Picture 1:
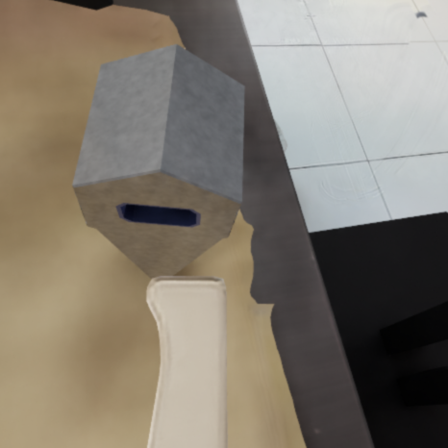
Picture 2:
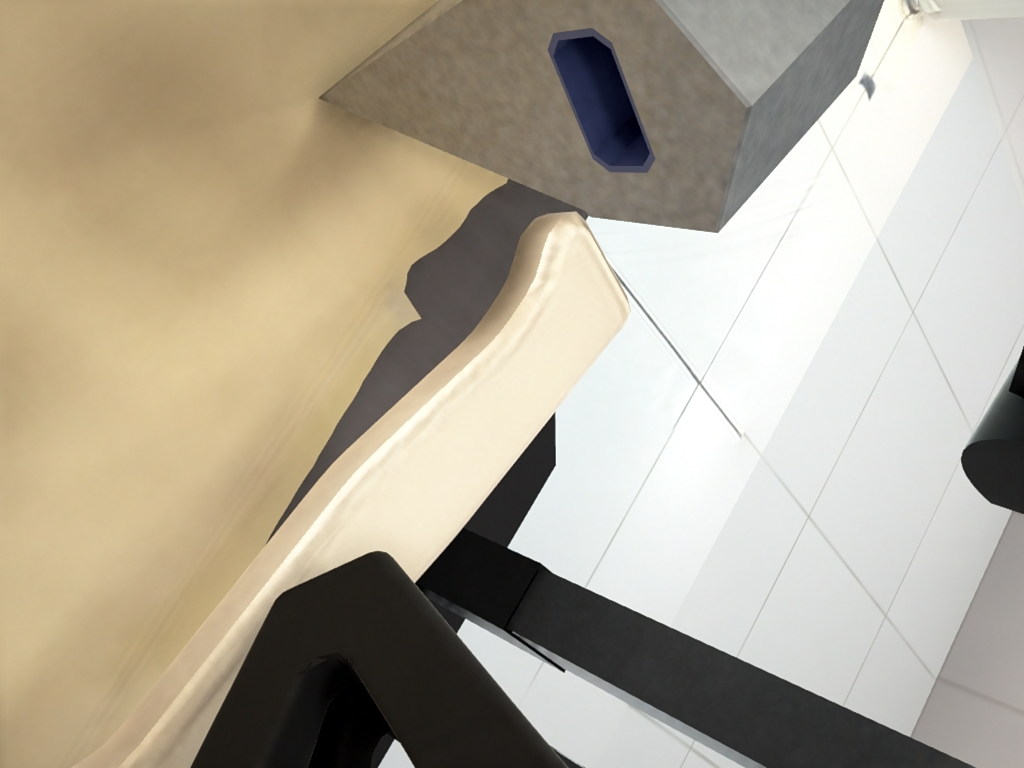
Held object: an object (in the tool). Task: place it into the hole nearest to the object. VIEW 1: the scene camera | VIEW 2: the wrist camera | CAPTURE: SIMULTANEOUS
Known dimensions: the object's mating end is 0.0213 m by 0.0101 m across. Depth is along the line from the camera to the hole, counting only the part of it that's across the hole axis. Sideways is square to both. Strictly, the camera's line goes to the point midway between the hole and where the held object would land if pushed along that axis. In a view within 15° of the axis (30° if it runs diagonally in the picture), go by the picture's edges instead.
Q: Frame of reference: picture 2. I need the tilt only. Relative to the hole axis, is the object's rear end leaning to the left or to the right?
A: Right
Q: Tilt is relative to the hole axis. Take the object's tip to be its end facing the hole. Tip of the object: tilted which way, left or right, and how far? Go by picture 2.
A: 2° to the left
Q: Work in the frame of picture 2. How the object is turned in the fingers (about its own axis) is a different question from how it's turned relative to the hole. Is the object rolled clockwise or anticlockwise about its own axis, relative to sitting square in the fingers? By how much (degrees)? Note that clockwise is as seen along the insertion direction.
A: 7° anticlockwise
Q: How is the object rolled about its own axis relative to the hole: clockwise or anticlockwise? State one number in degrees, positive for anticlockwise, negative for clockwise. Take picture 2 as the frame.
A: 5
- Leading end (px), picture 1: [189, 279]
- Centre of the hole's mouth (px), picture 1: [159, 215]
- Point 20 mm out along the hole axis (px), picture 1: [152, 276]
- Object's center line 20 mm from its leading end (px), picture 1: [185, 356]
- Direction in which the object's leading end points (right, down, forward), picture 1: [-0.03, -0.88, 0.48]
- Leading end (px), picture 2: [593, 259]
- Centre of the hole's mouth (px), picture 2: [601, 104]
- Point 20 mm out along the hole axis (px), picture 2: [524, 179]
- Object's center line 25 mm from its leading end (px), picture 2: [490, 376]
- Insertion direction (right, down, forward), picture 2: [0.62, -0.67, 0.40]
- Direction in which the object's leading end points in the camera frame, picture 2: [0.60, -0.70, 0.40]
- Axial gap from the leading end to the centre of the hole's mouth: 24.0 mm
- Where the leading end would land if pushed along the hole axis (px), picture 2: [683, 163]
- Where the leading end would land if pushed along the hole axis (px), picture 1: [195, 201]
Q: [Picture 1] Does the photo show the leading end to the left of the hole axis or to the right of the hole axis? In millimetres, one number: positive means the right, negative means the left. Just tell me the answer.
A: 10.3
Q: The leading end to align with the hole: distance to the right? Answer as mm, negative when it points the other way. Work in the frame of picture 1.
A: -10.3
